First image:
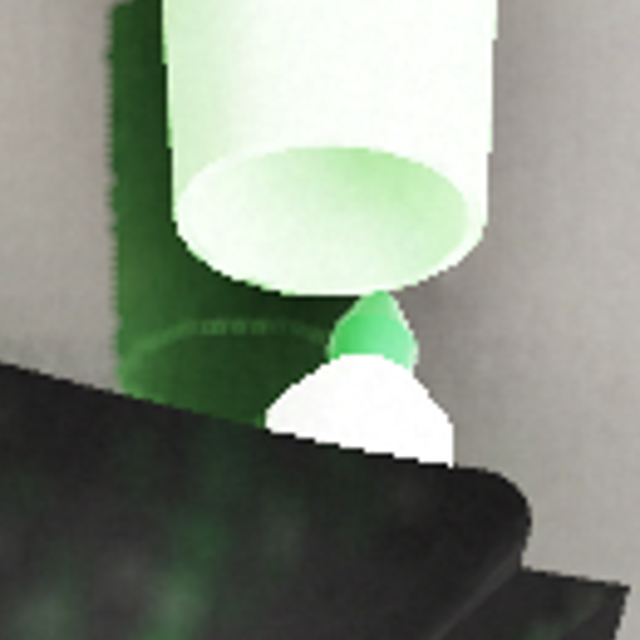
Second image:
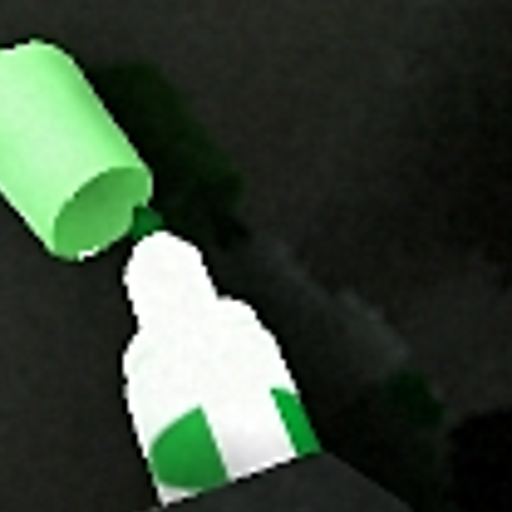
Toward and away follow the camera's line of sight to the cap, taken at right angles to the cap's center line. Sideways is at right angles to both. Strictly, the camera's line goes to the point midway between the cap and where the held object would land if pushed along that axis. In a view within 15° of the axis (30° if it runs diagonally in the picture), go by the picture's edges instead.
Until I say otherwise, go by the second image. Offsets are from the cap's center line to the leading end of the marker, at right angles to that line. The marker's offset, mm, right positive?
4 mm

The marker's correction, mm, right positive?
-4 mm

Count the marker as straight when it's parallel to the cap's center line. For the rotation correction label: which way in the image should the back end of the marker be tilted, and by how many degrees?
Right, 15.0°
